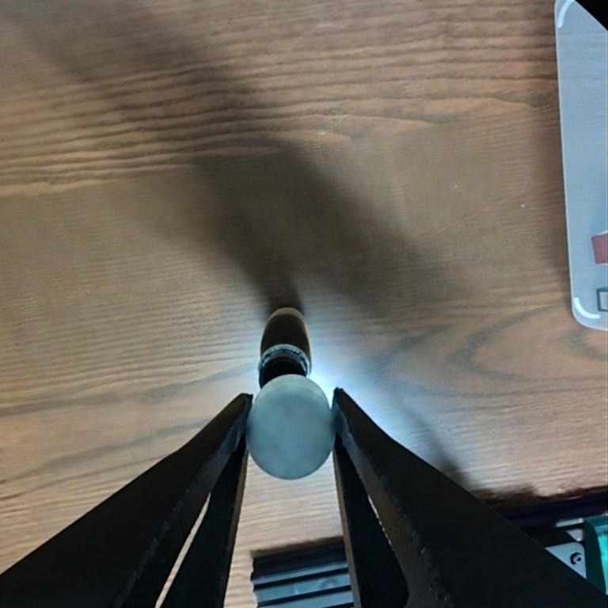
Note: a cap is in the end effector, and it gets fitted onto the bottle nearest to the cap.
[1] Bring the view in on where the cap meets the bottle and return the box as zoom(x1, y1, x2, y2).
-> zoom(220, 300, 400, 480)
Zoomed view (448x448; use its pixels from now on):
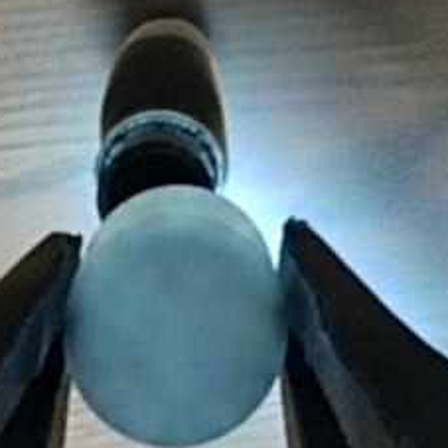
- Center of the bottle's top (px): (155, 200)
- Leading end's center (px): (177, 284)
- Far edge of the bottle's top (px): (149, 258)
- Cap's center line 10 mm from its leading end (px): (177, 313)
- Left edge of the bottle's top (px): (94, 195)
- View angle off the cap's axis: 20 degrees
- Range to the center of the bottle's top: 12.5 cm
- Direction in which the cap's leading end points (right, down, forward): [-0.04, 0.09, 1.00]
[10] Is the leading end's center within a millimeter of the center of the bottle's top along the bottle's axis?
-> No
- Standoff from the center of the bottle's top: 29.6 mm
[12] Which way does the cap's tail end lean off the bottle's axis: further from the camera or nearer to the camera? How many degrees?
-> 11 degrees nearer
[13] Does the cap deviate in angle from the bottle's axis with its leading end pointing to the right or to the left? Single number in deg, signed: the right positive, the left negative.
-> 0
